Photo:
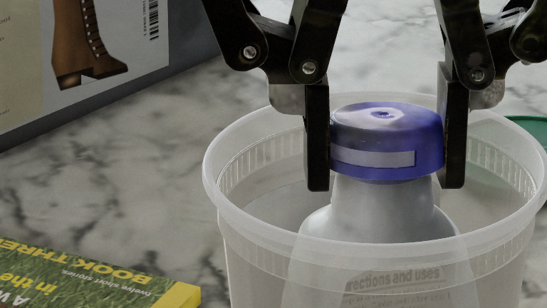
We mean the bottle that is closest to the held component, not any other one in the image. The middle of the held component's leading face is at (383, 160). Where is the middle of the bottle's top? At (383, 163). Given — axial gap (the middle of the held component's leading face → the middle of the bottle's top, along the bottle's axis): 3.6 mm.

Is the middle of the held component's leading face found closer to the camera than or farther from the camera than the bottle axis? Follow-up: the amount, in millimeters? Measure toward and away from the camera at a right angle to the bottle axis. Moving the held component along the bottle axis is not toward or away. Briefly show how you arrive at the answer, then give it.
Lower end at (383, 160), bottle at (383, 163)
Gap along the axis ≈ 3.6 mm
Pushed straight on, it lands at (383, 170)
Its miss has a component of 7.0 px closer to the camera
Scale that way ≈ 1.39 px/mm
Offset = 7.0 / 1.39 = 5.0 mm
Final answer: Closer, 5.0 mm
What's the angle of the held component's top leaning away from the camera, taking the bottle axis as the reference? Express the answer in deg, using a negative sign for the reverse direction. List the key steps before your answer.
If it were straight, the held component would be seen about 63° from end-on
It's seen about 72° from end-on
Its top leans 72 - 63 = 9° farther from the camera, so its lower end points closer to the camera
Final answer: 9
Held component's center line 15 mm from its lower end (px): (384, 116)
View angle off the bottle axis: 63°
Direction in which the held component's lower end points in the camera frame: [0.00, 0.95, 0.31]
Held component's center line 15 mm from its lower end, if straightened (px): (384, 119)
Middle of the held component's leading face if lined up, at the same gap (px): (383, 153)
